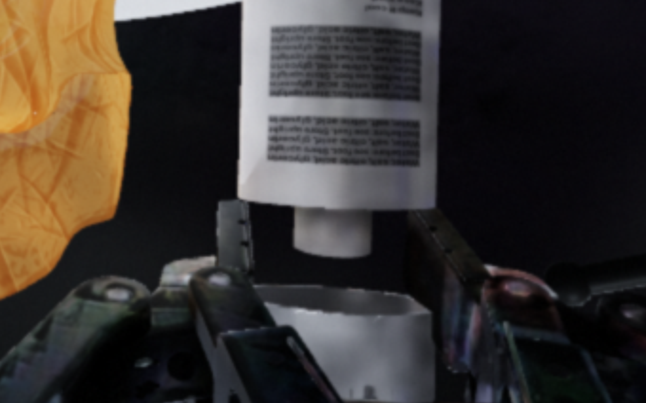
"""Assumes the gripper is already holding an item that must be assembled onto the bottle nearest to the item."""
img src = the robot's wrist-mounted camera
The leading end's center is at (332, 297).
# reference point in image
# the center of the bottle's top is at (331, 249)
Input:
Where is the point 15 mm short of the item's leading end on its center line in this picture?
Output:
(329, 363)
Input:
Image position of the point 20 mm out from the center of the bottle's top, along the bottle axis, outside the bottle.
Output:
(329, 334)
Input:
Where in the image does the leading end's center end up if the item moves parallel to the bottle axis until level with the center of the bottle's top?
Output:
(333, 250)
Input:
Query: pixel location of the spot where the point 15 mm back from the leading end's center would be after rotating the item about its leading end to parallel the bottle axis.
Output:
(330, 362)
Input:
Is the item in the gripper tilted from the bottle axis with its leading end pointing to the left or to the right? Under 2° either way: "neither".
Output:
neither
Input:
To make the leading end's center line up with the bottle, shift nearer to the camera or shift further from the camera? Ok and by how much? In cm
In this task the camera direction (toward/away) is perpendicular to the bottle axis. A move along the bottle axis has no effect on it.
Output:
Can't tell exactly from this view: somewhere between 0.40 cm nearer and 0.70 cm further. I'd look again from closer, or from another side.
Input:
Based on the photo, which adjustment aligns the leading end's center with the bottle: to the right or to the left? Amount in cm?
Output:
left, 0.04 cm
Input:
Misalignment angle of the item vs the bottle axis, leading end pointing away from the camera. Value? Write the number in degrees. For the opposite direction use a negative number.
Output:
3
